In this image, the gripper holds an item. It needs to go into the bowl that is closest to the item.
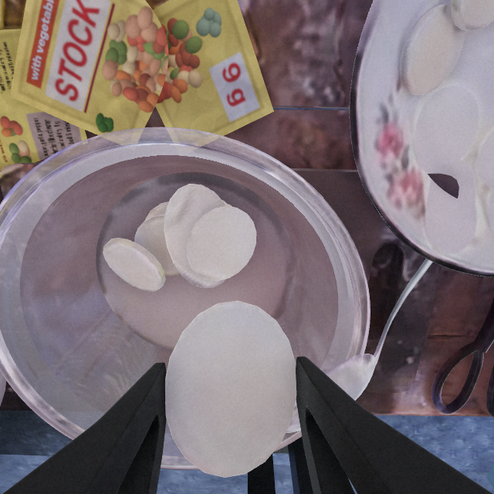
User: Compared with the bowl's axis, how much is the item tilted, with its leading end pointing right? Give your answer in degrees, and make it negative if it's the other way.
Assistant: -1

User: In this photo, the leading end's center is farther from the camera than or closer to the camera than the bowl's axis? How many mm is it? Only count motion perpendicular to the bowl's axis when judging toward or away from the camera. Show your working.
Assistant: Leading end at (231, 382), bowl at (175, 333)
Gap along the axis ≈ 41.9 mm
Pushed straight in, it lands at (235, 314)
Its miss has a component of 30.1 px closer to the camera
Scale that way ≈ 1.87 px/mm
Offset = 30.1 / 1.87 = 16.1 mm
So: Closer, 16.1 mm

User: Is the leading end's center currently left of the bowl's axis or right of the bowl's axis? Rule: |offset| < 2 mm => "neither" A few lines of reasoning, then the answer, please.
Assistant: Leading end at (231, 382), bowl at (175, 333)
Gap along the axis ≈ 41.9 mm
Pushed straight in, it lands at (235, 314)
Its miss has a component of 54.8 px right
Scale that way ≈ 2.2 px/mm
Offset = 54.8 / 2.2 = 24.9 mm
So: Right

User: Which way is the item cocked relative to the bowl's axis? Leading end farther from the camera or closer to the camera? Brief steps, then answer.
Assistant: Leading end at (231, 382)
10 mm back along its center line: (233, 393)
If it were straight, that would be at (229, 407)
The difference has a component of 11.6 px closer to the camera
At about 2.6 px/mm, that's 11.6 / 2.6 = 4.5 mm
Its tail end leans asin(4.5 / 10) = 27° that way, so its leading end points farther from the camera
So: Farther
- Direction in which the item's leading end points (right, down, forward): [-0.12, 0.09, 0.99]
